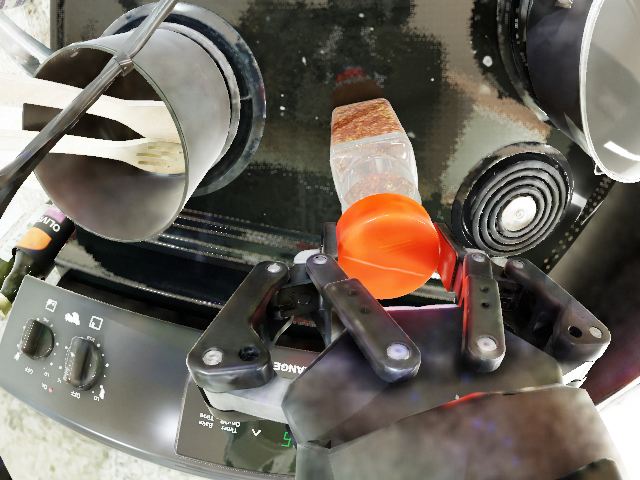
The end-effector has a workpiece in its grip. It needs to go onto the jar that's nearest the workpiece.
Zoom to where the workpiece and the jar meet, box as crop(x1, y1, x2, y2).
crop(300, 180, 490, 370)
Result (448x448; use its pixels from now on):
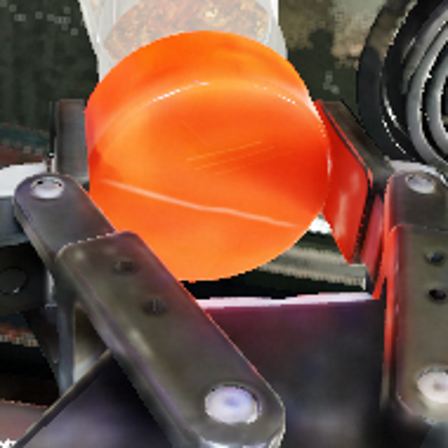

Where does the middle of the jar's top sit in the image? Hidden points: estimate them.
(193, 68)

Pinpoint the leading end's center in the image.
(197, 135)

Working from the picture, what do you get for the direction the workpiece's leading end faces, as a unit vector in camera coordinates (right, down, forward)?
[0.02, -0.58, 0.82]

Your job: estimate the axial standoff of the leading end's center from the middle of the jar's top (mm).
26.0 mm

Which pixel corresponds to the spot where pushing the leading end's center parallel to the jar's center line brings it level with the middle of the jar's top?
(186, 70)

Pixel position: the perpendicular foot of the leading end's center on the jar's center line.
(205, 133)

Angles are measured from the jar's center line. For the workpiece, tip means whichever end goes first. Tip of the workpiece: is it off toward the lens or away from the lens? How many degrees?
Away from the lens, 5°

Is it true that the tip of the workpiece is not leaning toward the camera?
Yes

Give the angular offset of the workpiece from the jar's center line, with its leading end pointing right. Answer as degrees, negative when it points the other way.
-3

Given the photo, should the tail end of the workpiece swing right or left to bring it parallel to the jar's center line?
Left

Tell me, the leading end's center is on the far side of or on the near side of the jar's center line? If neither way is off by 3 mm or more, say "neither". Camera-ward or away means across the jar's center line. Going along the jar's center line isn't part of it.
neither
